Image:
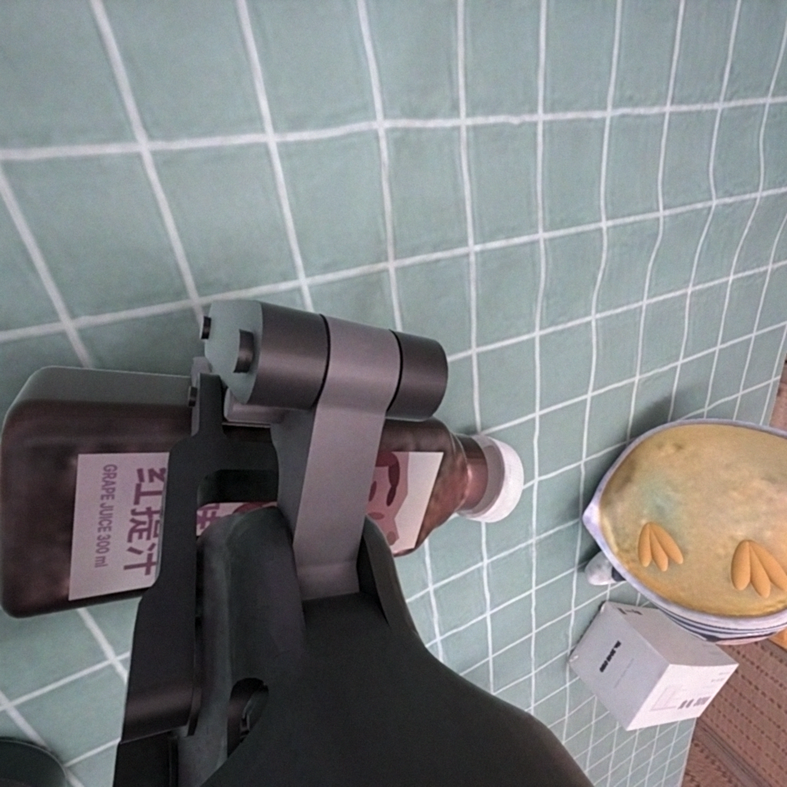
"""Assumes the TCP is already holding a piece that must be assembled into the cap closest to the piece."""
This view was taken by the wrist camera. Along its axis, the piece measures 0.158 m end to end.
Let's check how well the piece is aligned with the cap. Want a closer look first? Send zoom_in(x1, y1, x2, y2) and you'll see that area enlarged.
zoom_in(330, 380, 540, 590)
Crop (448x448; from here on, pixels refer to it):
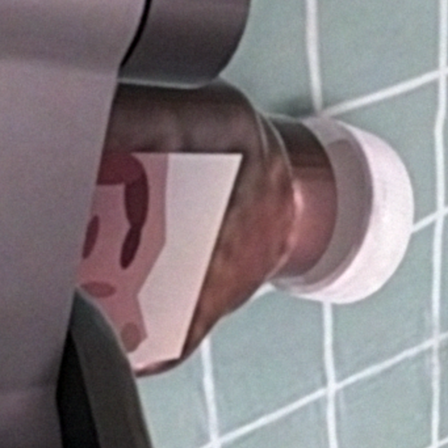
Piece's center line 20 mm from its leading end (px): [208, 198]
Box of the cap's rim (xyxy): [250, 125, 366, 286]
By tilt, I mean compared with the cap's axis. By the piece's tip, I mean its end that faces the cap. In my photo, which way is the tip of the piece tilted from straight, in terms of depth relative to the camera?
Away from the camera
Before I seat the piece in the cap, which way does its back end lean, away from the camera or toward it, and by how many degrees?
Toward the camera, by 3.1 degrees.
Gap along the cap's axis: 0.0083 m
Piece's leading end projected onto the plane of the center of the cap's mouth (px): [304, 203]
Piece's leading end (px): [278, 196]
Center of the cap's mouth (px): [304, 203]
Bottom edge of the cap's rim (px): [283, 284]
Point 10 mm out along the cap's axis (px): [271, 194]
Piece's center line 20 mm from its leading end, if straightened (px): [208, 176]
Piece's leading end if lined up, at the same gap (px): [277, 196]
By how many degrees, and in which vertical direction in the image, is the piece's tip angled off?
13.1° up
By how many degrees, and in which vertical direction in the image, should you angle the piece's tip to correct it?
13.1° down
